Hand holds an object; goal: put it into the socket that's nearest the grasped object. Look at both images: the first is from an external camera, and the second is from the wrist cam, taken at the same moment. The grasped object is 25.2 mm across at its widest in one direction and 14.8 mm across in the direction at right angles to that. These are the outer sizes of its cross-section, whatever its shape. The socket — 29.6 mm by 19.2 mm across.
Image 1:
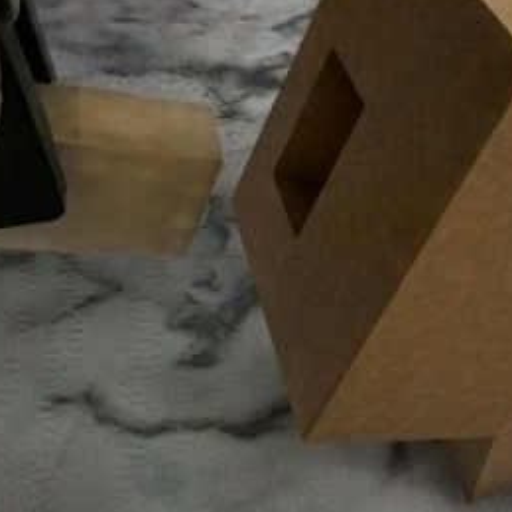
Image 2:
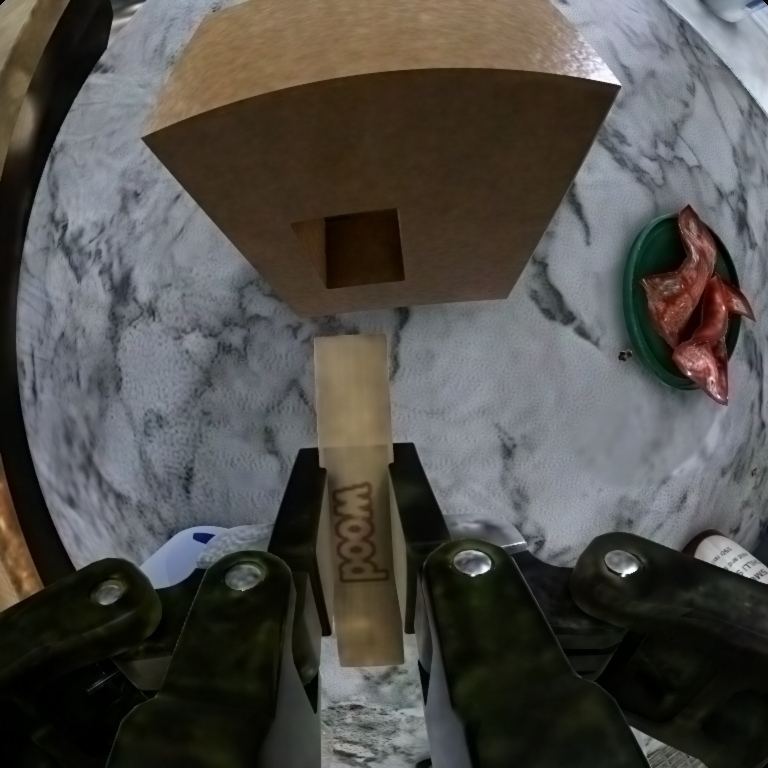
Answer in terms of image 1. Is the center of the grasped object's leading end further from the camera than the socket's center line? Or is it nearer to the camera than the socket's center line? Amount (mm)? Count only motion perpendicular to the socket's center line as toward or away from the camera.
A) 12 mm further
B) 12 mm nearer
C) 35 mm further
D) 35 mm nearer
A
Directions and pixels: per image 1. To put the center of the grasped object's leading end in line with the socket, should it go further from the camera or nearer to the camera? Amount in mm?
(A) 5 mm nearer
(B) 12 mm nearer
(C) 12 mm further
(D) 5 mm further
B
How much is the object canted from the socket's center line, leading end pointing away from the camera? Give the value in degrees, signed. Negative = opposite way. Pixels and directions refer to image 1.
-3.8
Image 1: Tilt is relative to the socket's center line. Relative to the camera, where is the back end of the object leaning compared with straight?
Away from the camera
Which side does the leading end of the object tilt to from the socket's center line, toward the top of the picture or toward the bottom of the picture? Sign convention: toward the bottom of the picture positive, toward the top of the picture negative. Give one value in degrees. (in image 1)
-2.9
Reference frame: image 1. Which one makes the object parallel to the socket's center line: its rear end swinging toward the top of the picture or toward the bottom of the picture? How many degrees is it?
up, 2.9°
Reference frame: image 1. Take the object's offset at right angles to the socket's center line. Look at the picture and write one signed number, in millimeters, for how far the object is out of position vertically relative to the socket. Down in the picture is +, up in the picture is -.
+11 mm
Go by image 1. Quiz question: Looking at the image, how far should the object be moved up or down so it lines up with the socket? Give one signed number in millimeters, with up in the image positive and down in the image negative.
+11 mm
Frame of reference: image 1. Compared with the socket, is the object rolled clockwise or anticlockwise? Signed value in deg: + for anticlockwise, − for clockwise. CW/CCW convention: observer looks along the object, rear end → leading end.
-6.6
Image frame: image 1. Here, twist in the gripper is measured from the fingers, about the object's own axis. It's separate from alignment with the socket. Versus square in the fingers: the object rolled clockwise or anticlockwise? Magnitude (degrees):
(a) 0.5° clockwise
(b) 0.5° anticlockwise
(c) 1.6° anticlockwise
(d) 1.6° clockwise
c
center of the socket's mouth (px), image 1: (314, 142)
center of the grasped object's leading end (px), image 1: (200, 183)
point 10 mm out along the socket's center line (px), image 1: (262, 132)
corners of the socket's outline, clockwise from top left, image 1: (332, 45), (365, 105), (296, 240), (272, 173)
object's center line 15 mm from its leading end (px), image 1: (111, 174)
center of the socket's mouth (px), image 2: (356, 255)
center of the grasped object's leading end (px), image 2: (352, 346)
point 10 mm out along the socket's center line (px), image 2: (358, 299)
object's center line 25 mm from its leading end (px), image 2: (358, 454)
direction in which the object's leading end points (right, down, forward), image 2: [-0.06, -0.99, 0.09]
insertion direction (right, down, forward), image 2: [-0.08, -0.98, 0.17]
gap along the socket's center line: 15 mm
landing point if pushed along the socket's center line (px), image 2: (349, 288)
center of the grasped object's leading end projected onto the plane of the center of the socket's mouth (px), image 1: (277, 195)
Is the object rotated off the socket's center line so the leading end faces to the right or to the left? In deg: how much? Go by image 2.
right, 0.9°
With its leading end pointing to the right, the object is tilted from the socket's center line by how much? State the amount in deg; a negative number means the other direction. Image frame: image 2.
0.9
